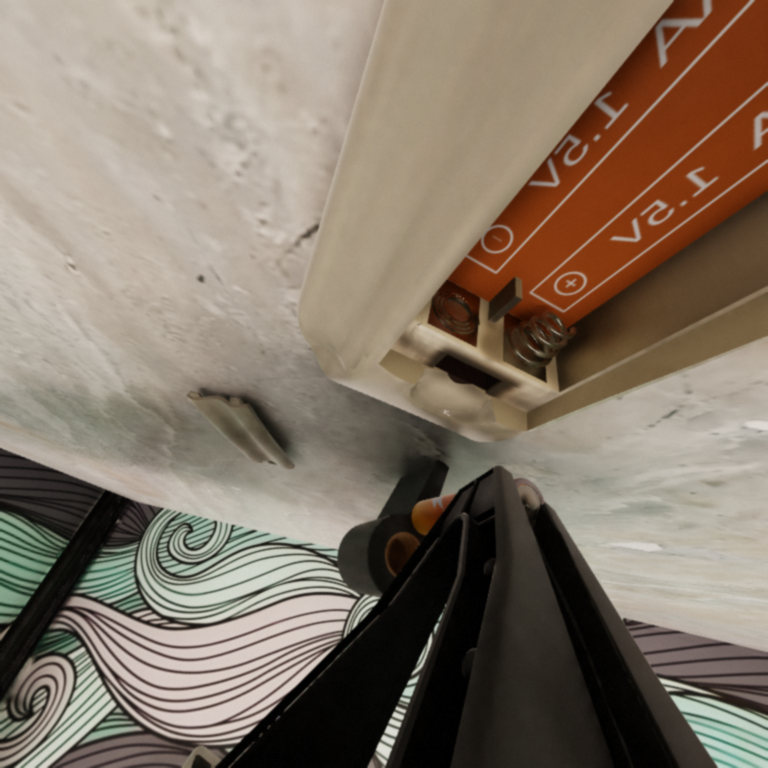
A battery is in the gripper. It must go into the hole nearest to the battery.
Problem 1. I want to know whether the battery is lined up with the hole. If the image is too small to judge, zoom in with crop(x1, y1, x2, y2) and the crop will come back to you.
crop(300, 420, 490, 610)
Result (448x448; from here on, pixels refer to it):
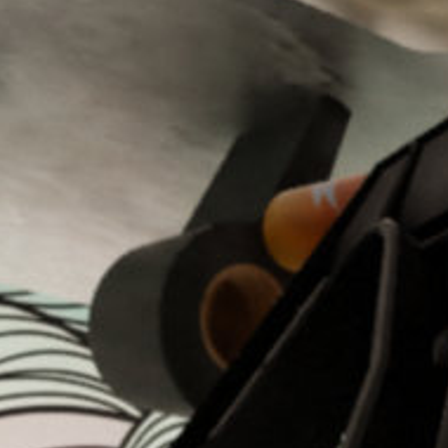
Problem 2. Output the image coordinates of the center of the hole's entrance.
x=246, y=319
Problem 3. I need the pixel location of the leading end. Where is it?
x=293, y=230
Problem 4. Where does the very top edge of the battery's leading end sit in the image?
x=287, y=190
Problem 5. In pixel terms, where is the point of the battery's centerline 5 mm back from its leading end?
x=313, y=227
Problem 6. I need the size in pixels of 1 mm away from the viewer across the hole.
7.1
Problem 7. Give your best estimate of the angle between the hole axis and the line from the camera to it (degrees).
26°
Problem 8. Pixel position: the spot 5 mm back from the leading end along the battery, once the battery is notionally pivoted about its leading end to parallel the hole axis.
x=312, y=226
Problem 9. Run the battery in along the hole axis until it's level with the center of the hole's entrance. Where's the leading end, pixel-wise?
x=289, y=231
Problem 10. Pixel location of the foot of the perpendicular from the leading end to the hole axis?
x=250, y=318
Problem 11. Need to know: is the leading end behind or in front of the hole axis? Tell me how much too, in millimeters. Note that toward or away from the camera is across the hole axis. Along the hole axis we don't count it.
behind, 8 mm
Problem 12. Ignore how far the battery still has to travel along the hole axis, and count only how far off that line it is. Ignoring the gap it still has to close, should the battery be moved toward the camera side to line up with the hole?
Yes
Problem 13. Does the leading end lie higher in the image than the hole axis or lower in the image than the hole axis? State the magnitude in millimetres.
higher, 10 mm
